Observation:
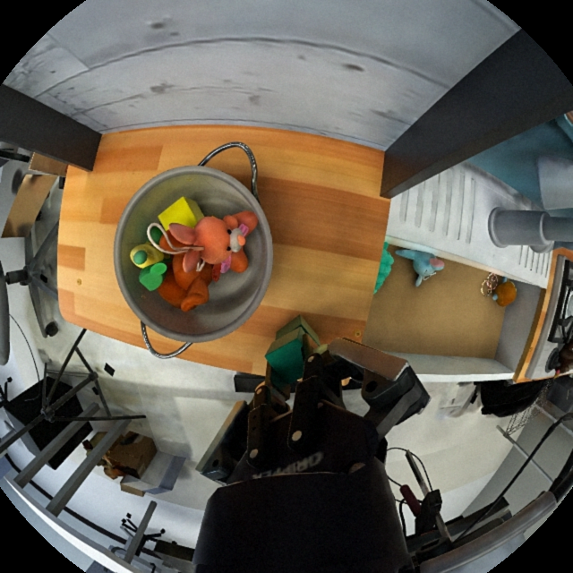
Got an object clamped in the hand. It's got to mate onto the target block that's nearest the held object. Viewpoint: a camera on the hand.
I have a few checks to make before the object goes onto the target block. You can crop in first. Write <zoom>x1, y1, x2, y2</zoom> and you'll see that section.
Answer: <zoom>250, 300, 350, 400</zoom>
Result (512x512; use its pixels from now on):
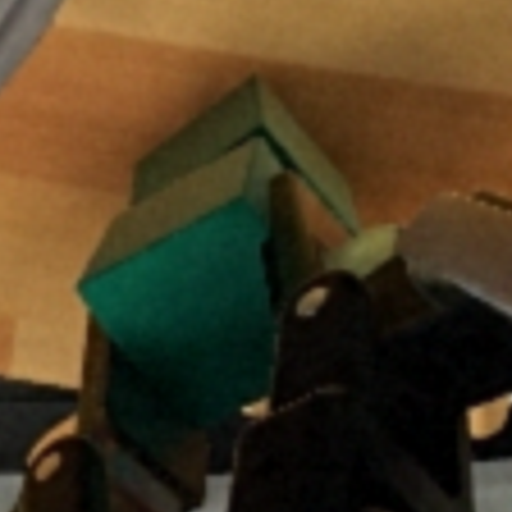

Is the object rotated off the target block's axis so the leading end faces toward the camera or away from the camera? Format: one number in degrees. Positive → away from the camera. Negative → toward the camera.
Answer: 3

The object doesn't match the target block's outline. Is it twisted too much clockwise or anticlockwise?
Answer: clockwise

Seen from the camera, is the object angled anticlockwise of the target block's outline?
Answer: No

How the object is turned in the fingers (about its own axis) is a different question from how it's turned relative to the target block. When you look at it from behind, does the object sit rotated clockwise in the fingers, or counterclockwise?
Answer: clockwise

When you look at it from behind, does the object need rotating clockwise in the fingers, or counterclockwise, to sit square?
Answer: counterclockwise

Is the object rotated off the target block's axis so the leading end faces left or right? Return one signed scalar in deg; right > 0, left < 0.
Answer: 7

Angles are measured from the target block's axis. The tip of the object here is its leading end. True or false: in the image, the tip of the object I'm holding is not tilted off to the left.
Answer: True

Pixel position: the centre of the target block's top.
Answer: [247, 238]

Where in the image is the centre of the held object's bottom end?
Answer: [232, 247]

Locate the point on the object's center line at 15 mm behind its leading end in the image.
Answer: [222, 284]

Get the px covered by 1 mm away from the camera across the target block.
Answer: 5.3

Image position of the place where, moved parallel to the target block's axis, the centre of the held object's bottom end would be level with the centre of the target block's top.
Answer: [232, 237]
